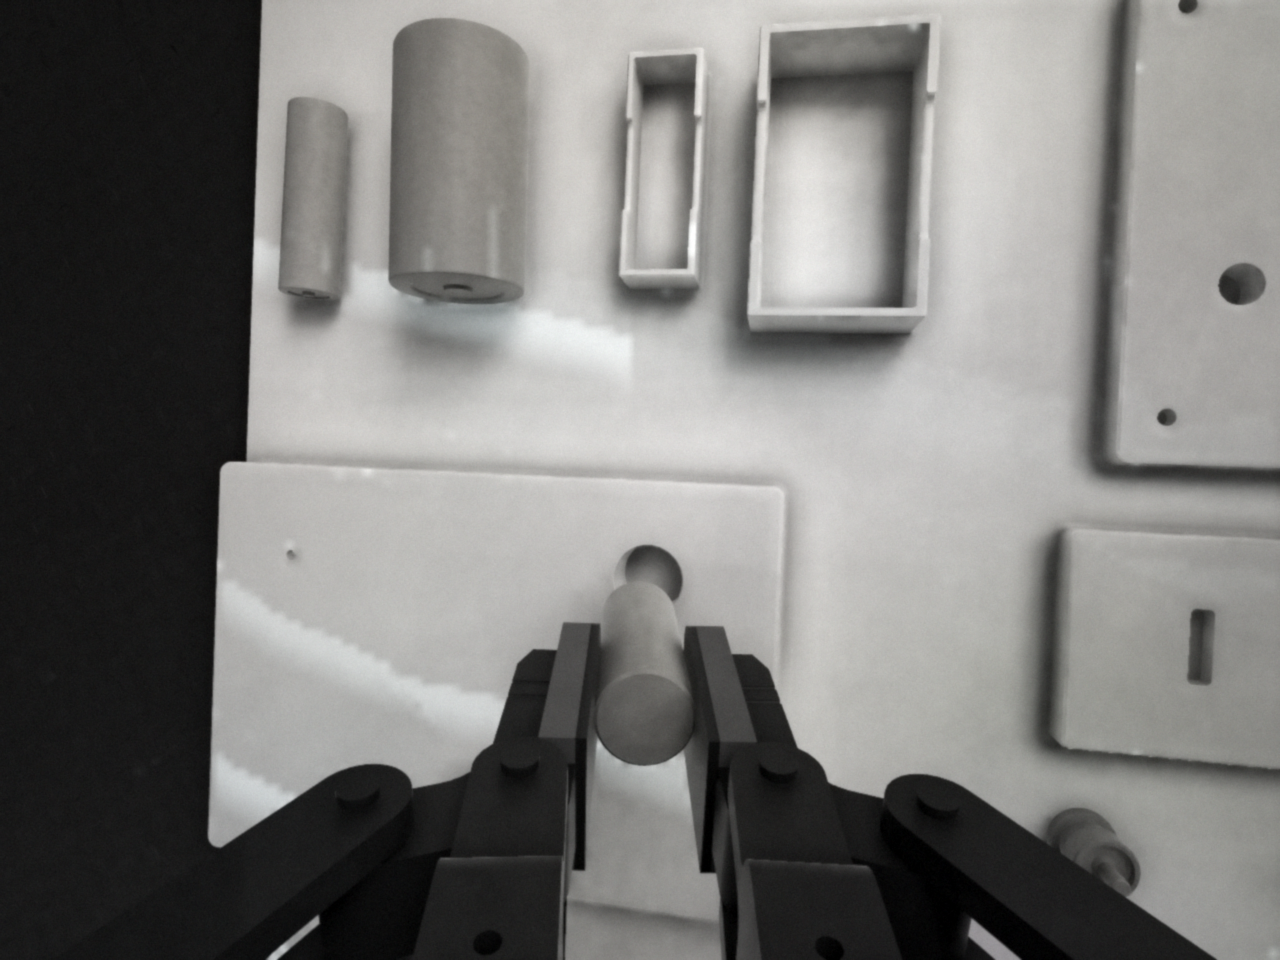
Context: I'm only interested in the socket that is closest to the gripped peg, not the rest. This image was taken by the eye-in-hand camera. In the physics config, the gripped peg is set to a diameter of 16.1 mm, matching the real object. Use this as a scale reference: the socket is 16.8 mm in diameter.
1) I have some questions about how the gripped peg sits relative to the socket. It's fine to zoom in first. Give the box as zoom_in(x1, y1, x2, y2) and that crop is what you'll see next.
zoom_in(510, 460, 760, 710)
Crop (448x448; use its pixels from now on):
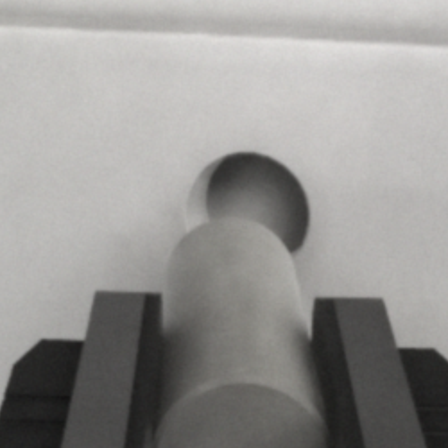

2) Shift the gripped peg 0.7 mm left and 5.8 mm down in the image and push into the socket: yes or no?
No. That move goes the wrong way. Tilt the gripped peg's back end 12 degrees left and 8 degrees up in the image, pivoting on its leading end. Move the gripped peg 0.7 mm left and 5.8 mm up in the image. Then slide it straight in.

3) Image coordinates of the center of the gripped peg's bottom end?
(229, 279)

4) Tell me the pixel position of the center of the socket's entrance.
(246, 215)

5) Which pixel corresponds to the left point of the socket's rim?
(185, 213)

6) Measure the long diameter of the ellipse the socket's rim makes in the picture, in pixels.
125

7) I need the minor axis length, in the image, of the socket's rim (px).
120

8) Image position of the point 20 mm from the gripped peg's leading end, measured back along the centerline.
(233, 339)

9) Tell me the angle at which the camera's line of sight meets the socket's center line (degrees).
13

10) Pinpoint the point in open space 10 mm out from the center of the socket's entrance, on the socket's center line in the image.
(232, 226)

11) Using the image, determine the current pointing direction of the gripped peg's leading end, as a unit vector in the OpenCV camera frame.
[-0.02, -0.15, 0.99]

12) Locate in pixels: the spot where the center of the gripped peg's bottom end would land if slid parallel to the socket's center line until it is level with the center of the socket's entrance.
(251, 257)

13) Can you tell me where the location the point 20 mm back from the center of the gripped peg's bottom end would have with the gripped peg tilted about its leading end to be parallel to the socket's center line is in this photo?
(196, 313)
